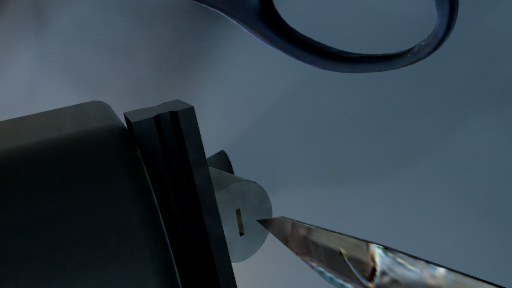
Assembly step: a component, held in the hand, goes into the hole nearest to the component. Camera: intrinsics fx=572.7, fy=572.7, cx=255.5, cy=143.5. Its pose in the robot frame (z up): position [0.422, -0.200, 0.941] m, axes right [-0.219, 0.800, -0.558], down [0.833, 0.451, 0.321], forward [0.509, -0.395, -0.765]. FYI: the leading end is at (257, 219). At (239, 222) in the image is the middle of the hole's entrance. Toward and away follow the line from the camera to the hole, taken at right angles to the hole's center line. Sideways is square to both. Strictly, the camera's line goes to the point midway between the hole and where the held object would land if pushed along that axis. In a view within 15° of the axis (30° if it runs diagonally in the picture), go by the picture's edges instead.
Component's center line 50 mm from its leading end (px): (340, 255)
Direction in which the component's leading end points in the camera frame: [-0.50, -0.10, 0.86]
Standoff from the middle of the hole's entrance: 4.8 mm
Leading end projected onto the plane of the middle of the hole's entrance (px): (249, 216)
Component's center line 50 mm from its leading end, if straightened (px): (358, 261)
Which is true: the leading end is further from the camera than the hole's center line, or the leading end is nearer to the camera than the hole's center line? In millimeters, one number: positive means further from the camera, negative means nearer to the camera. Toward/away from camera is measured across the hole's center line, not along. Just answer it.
3.2
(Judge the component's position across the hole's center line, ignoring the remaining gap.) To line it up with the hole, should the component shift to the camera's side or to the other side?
the camera's side
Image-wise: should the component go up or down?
Down
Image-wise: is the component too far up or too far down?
Too far up
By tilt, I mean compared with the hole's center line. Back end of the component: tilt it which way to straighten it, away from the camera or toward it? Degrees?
Away from the camera, 9°
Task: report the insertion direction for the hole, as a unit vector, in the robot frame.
[0.40, -0.87, -0.29]
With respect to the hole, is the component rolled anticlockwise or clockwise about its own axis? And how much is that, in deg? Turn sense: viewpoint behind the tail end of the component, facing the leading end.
Clockwise, 14°
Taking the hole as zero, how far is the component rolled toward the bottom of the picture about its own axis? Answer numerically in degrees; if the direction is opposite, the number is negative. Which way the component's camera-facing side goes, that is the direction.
-14
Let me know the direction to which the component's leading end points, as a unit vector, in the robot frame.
[0.47, -0.78, -0.41]
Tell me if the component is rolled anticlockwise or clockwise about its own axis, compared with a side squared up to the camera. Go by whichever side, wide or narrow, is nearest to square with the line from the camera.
Anticlockwise
